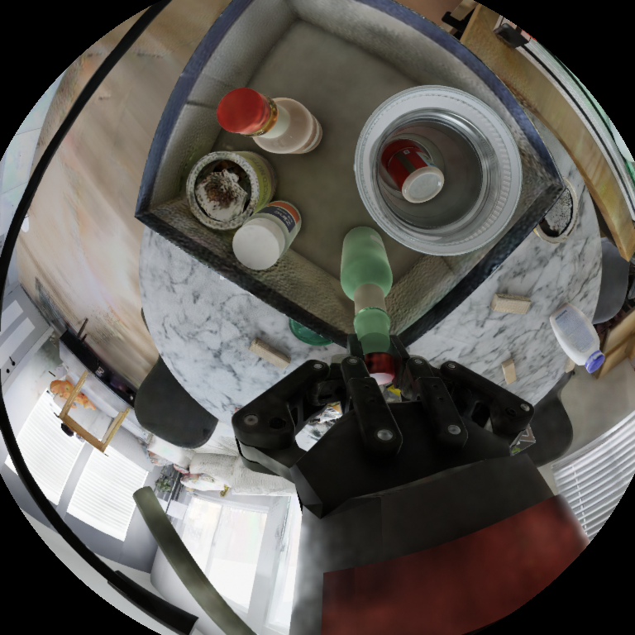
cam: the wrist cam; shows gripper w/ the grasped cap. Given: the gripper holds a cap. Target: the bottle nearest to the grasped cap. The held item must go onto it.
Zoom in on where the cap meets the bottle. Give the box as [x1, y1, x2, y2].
[320, 310, 420, 410]
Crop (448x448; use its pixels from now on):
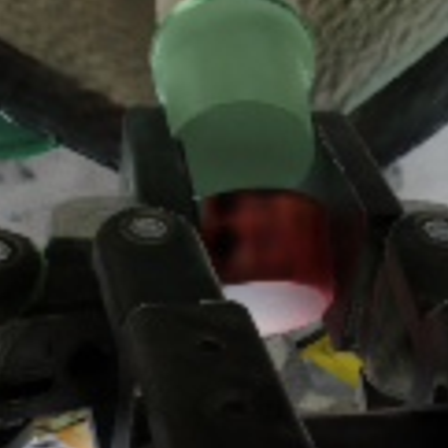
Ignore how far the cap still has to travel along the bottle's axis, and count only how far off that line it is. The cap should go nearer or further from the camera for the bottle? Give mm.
Nearer, 6 mm.
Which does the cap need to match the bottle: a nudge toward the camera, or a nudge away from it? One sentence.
It needs a nudge toward the camera.
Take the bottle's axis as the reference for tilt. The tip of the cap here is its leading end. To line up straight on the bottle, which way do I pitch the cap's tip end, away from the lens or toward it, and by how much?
Away from the lens, 16.3°
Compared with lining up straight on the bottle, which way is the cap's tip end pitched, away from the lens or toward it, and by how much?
Toward the lens, 16.3°
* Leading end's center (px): [245, 225]
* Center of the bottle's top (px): [240, 157]
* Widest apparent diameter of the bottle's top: 149 px
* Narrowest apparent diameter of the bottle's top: 107 px
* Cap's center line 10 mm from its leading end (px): [251, 289]
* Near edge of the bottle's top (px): [236, 101]
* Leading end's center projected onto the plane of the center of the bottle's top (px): [243, 188]
